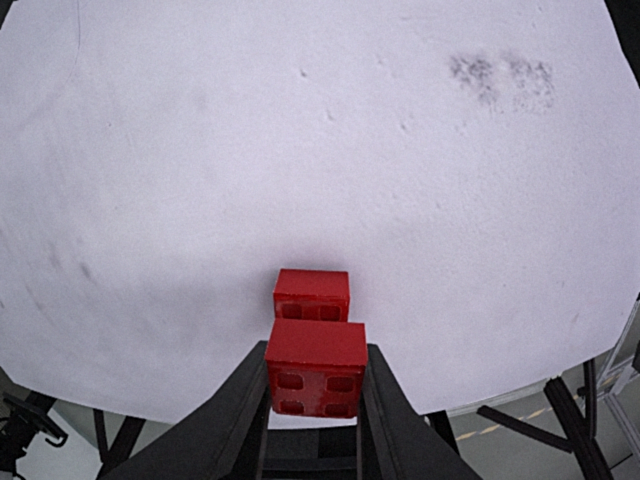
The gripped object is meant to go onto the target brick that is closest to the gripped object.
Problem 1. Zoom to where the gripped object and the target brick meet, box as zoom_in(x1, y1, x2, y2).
zoom_in(220, 260, 410, 450)
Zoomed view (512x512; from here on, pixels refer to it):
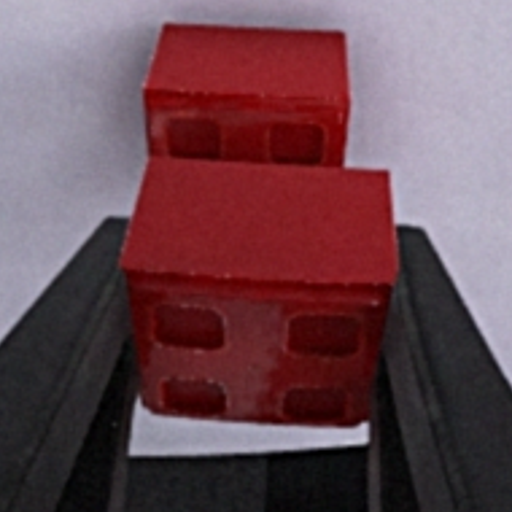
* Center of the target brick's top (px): (244, 180)
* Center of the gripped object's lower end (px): (265, 245)
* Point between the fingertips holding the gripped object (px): (262, 251)
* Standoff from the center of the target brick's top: 16.5 mm
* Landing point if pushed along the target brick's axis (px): (270, 167)

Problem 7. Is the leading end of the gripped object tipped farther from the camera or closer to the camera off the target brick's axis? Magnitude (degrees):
0.8° closer

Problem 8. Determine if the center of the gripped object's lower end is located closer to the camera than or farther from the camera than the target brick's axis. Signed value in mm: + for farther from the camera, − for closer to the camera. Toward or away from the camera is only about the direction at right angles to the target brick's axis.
-3.2

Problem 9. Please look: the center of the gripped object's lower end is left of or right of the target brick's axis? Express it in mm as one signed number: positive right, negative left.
3.9
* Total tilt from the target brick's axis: 1.2°
